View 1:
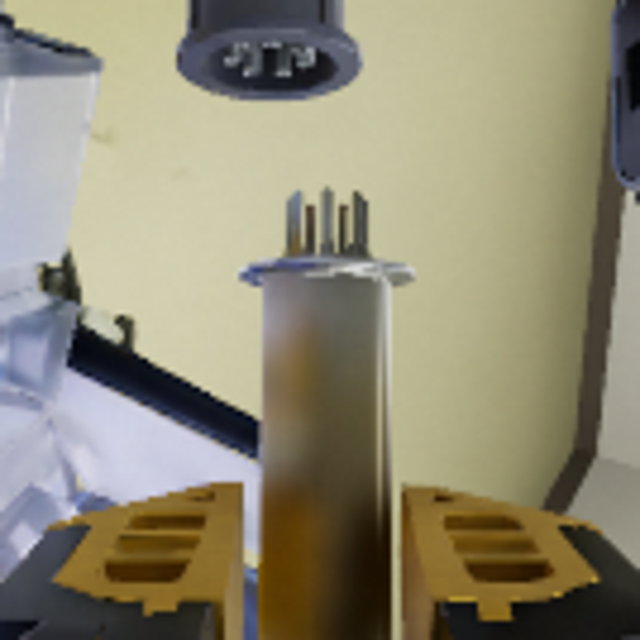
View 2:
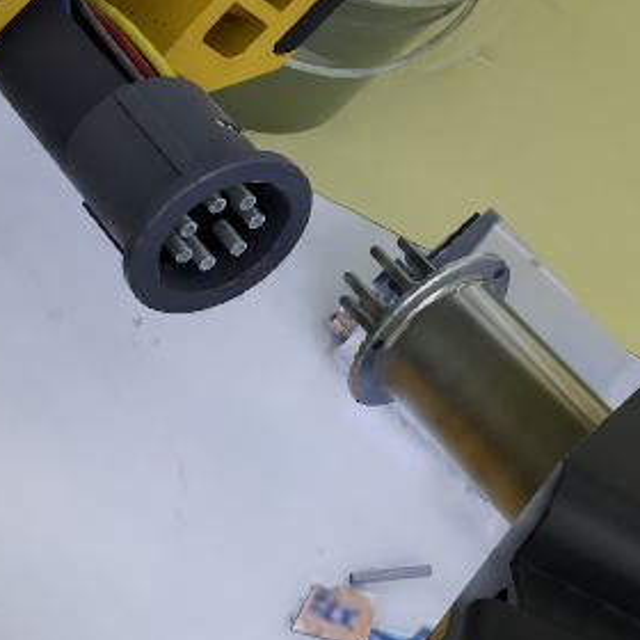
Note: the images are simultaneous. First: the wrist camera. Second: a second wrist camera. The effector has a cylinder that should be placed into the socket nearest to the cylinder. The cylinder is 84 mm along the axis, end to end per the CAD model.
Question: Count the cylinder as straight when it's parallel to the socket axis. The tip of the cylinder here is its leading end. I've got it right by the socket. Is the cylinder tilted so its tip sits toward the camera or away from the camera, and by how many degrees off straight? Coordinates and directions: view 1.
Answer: Tip toward the camera, 4°
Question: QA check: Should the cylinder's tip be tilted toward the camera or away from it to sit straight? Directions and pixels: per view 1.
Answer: The tip should be tilted 4° away from the camera.
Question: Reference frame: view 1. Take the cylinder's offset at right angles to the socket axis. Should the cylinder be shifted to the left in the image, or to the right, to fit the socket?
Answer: It should be shifted to the left.
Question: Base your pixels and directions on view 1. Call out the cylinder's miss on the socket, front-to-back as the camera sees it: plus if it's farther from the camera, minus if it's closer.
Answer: +9.6 mm
